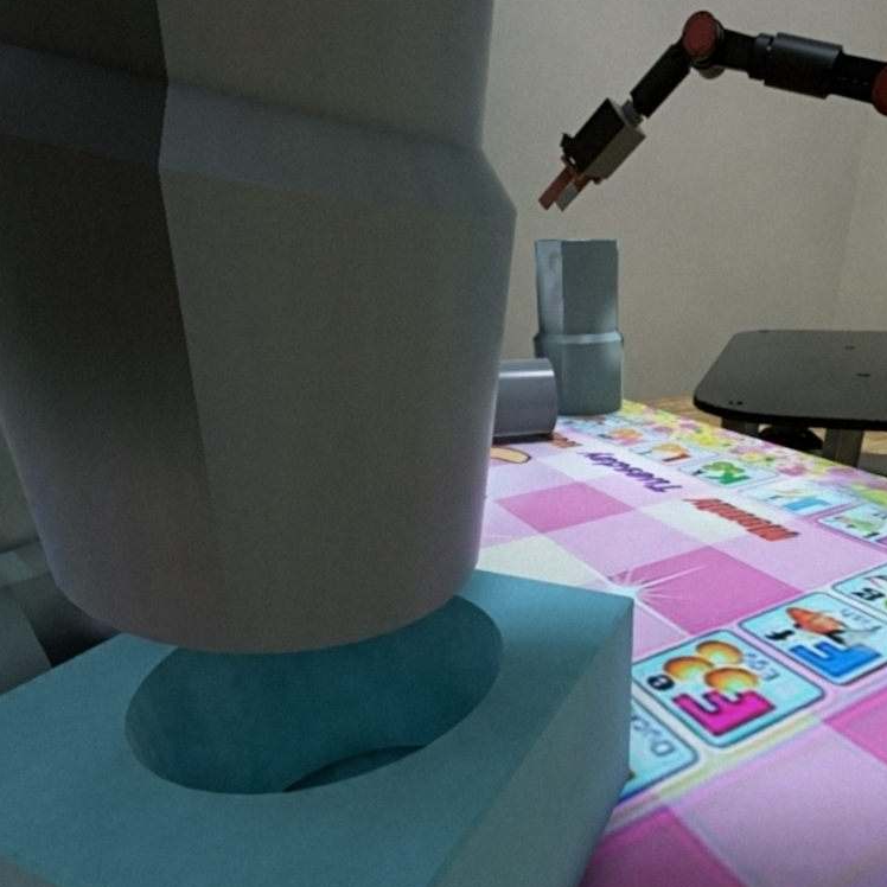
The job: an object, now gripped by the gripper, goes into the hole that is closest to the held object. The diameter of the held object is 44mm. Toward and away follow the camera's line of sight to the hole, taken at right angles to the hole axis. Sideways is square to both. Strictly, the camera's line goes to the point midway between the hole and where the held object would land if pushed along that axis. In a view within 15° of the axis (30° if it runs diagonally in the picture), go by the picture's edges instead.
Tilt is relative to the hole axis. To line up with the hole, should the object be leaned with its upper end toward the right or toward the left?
Its upper end should be leaned toward the left.

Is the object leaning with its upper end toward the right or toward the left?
Its upper end is leaning toward the right.

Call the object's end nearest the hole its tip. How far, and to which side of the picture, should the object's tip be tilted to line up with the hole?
8° to the right

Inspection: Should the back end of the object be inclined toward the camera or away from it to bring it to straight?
The back end should be inclined 10° away from the camera.

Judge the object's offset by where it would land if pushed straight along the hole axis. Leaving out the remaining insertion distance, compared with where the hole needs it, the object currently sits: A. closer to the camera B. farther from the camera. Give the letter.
A
